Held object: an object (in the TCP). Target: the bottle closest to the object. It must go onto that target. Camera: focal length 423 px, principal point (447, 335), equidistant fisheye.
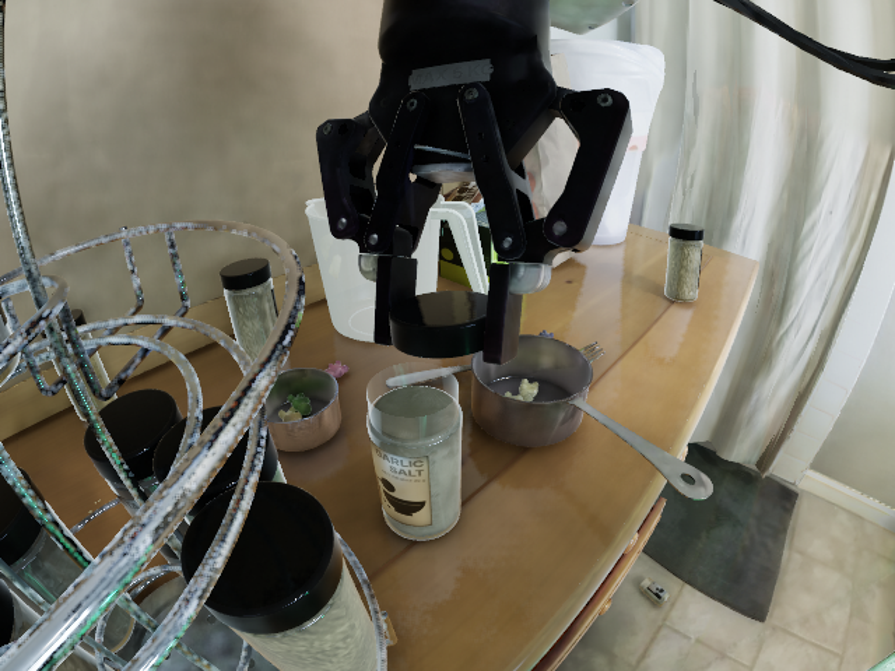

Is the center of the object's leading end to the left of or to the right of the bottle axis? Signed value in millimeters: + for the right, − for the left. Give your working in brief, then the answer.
Bottom at (446, 334), bottle at (414, 410)
Gap along the axis ≈ 36.0 mm
Pushed straight on, it lands at (447, 403)
Its miss has a component of 33.6 px to the right
Scale that way ≈ 2.2 px/mm
Offset = 33.6 / 2.2 = 15.3 mm
So: 15.3
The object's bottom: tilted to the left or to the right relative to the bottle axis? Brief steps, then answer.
Bottom at (446, 334)
10 mm back along its center line: (444, 311)
If it were straight, that would be at (446, 312)
The difference has a component of 1.5 px to the left
At about 2.48 px/mm, that's 1.5 / 2.48 = 0.6 mm
Its tail end leans asin(0.6 / 10) = 3° that way, so its bottom points to the right
So: right
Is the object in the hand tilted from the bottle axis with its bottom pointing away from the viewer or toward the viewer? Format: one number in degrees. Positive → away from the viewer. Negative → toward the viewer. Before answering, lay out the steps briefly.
If it were straight, the object would be seen about 61° from end-on
It's seen about 67° from end-on
Its tail end leans 67 - 61 = 6° away from the viewer, so its bottom points toward the viewer
So: -6
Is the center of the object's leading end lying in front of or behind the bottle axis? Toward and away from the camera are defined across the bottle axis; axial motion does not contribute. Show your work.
Bottom at (446, 334), bottle at (414, 410)
Gap along the axis ≈ 36.0 mm
Pushed straight on, it lands at (447, 403)
Its miss has a component of 6.0 px away from the viewer
Scale that way ≈ 1.38 px/mm
Offset = 6.0 / 1.38 = 4.3 mm
So: behind
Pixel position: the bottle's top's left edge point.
(372, 411)
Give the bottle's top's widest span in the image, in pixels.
83 px
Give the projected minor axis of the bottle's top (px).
53 px
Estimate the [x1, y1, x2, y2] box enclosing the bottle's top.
[372, 385, 455, 438]
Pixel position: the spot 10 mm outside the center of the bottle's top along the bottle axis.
(412, 392)
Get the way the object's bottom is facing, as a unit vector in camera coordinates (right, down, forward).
[0.08, 0.92, 0.39]
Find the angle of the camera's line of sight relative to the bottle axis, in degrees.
51 degrees
